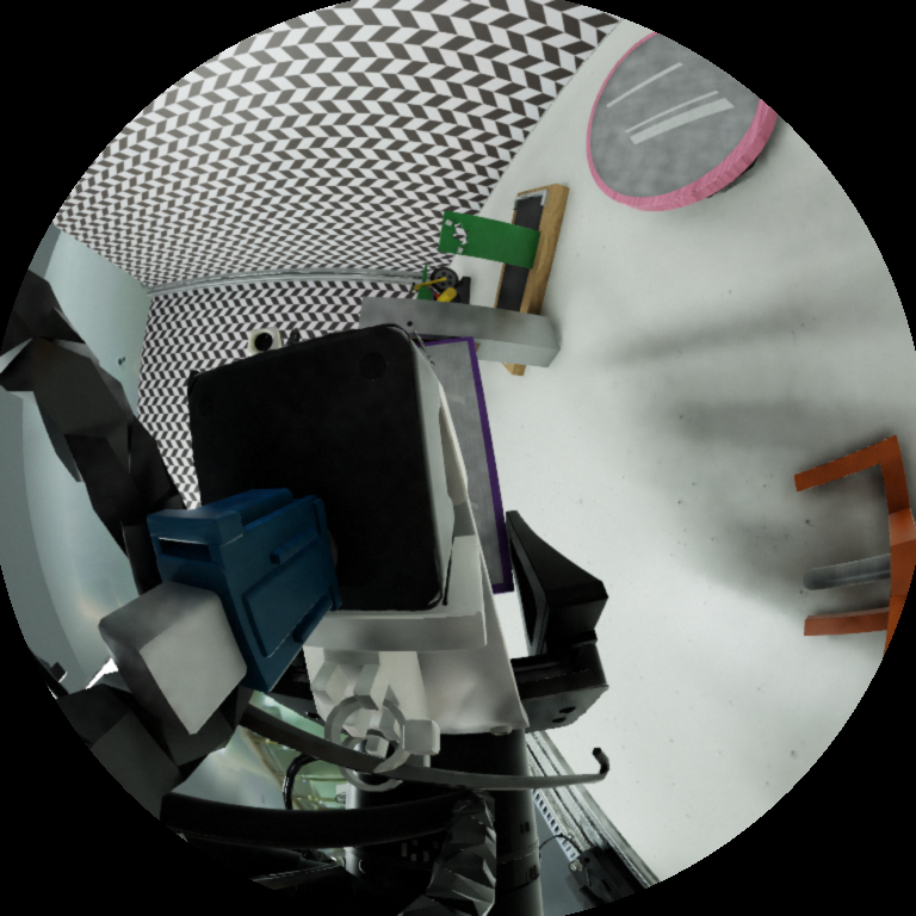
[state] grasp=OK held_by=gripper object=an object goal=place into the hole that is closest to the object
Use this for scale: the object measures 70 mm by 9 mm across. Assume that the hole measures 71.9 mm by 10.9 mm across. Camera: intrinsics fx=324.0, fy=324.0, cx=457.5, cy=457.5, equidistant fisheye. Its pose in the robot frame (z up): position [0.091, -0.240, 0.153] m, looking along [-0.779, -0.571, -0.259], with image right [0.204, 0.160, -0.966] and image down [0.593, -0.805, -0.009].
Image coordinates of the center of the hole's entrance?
(428, 344)

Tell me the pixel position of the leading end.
(428, 346)

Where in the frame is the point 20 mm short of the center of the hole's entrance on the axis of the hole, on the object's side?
(429, 363)

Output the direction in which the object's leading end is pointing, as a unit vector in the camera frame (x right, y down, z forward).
[-0.09, -0.87, 0.48]

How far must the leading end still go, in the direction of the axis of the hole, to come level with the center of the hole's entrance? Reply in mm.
4.2 mm

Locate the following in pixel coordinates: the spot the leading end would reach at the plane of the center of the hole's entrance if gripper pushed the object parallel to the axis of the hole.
(428, 342)

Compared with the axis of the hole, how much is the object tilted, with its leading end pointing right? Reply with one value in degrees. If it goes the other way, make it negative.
0

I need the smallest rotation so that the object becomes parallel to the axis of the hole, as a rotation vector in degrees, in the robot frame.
[1, 1, -6]

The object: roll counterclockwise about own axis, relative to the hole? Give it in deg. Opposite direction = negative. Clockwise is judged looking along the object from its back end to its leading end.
18

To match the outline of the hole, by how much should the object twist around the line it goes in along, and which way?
Clockwise, 18°.

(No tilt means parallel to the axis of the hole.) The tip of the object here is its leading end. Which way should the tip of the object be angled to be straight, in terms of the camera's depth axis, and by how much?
Toward the camera, 6°

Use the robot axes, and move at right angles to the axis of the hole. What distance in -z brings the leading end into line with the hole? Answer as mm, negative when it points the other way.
0.4

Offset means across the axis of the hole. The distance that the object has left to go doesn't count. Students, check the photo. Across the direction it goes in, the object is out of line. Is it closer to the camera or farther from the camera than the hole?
Closer

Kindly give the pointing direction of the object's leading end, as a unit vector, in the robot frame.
[-0.91, 0.42, -0.03]
